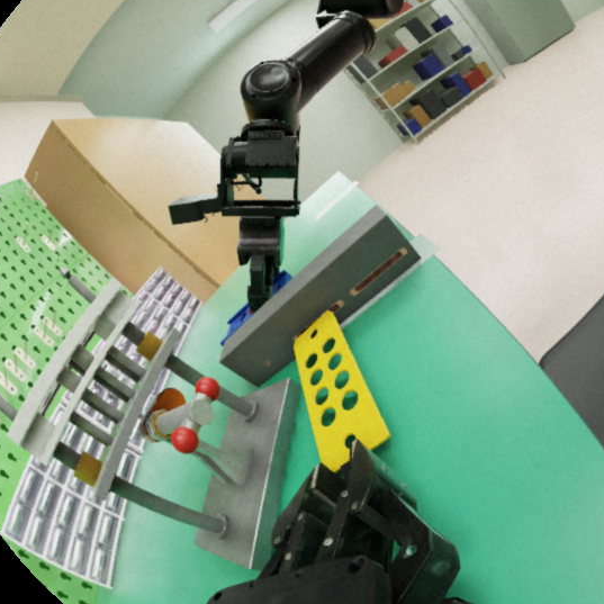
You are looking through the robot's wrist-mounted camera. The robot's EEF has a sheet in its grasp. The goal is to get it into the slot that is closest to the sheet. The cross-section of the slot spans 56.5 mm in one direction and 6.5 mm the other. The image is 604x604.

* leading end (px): (311, 326)
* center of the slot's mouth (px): (317, 321)
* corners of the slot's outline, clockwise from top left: (296, 336), (336, 303), (340, 306), (300, 339)
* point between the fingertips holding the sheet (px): (352, 467)
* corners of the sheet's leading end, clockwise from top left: (294, 340), (327, 309), (329, 311), (296, 341)
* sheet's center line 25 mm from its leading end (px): (316, 341)
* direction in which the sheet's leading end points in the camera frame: [-0.27, -0.43, 0.86]
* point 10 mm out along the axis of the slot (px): (318, 327)
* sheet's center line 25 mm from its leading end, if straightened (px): (312, 342)
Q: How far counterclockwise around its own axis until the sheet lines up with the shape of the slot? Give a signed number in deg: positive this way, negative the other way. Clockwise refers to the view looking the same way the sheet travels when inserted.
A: 0
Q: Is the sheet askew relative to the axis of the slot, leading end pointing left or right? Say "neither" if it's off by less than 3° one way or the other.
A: left
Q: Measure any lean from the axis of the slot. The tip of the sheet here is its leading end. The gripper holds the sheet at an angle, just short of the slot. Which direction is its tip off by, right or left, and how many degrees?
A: Left, 7 degrees
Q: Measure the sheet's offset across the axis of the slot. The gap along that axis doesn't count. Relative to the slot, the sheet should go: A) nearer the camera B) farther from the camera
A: B
